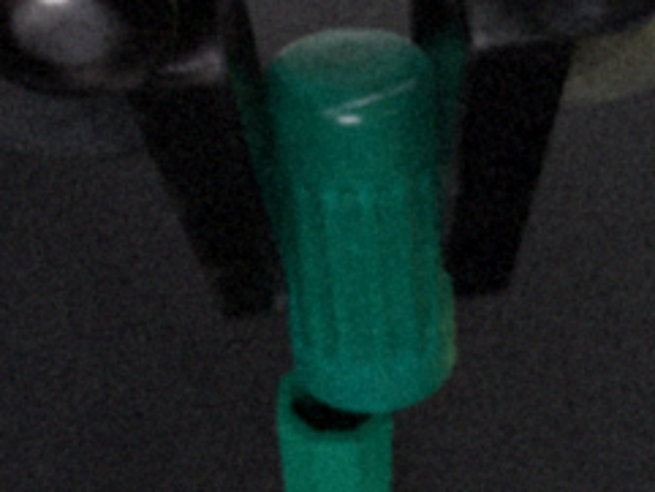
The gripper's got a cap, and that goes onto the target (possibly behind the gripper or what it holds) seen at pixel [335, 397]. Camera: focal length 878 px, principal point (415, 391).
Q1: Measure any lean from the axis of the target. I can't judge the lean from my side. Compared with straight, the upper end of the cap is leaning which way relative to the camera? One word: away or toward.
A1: away
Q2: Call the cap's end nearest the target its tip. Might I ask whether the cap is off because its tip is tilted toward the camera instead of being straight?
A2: Yes
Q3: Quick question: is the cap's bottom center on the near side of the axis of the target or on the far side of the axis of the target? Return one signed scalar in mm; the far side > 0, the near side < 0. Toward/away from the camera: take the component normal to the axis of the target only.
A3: 2.9
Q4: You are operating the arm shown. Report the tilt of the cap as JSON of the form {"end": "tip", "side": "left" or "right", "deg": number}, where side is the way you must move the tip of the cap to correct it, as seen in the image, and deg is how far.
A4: {"end": "tip", "side": "left", "deg": 4}
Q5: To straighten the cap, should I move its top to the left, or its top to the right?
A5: Top to the right
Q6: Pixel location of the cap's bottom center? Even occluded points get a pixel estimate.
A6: (376, 355)
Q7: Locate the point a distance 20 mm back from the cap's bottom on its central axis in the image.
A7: (361, 194)
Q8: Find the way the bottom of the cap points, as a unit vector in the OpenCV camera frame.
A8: [0.03, 0.70, 0.71]
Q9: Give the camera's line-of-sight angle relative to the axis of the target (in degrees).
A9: 41
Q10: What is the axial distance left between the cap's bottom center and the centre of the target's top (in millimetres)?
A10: 3.3
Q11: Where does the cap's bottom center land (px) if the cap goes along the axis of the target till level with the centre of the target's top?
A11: (376, 376)
